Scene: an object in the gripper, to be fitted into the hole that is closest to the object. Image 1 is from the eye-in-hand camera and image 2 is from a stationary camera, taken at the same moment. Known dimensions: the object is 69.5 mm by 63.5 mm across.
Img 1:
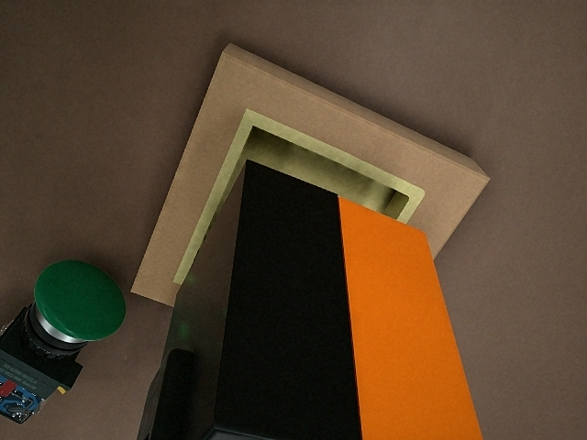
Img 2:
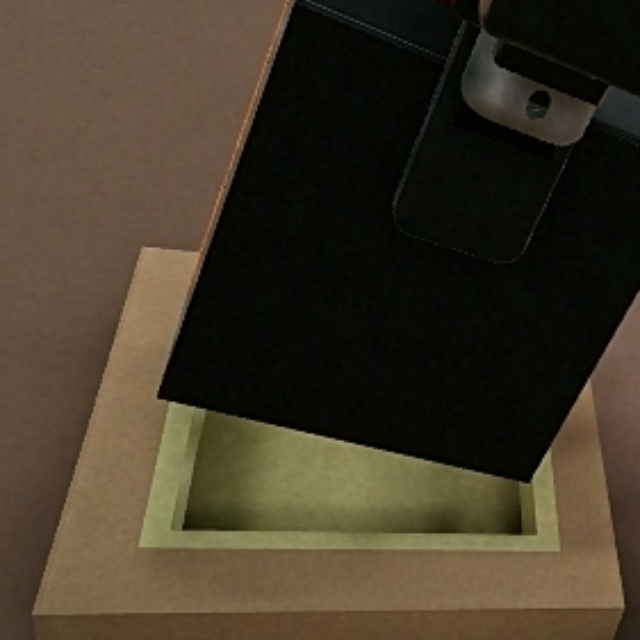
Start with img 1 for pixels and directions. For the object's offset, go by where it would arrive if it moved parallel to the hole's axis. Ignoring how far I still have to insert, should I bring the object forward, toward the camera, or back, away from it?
I should bring it back.
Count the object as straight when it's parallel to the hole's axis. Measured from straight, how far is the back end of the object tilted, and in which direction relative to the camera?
16°, away from the camera
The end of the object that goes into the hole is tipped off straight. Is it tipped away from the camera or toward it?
toward
